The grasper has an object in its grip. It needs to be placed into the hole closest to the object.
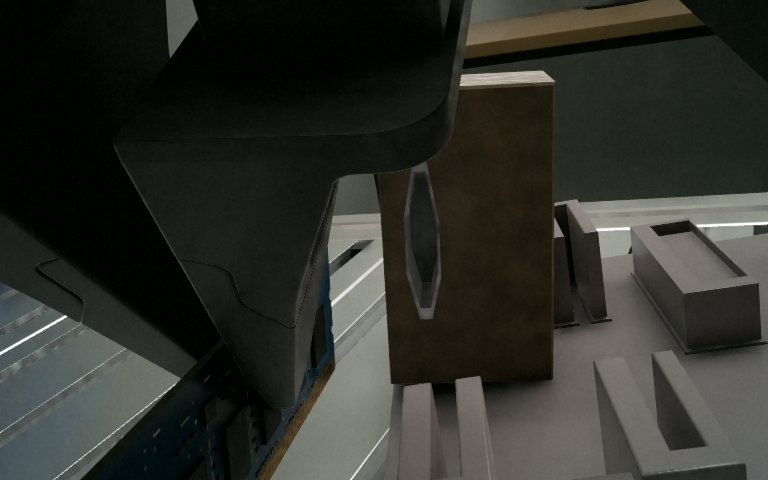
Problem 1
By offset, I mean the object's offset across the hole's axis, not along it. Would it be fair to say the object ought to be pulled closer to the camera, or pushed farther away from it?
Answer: pulled

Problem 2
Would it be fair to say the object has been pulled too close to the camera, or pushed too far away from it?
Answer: pushed

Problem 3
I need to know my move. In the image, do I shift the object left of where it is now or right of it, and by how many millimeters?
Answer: Right of it, 17.8 mm

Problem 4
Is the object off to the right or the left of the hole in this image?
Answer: The left

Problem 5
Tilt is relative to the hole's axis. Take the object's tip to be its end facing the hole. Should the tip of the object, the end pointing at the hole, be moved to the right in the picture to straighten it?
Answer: No

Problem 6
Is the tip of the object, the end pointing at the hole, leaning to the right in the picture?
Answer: Yes
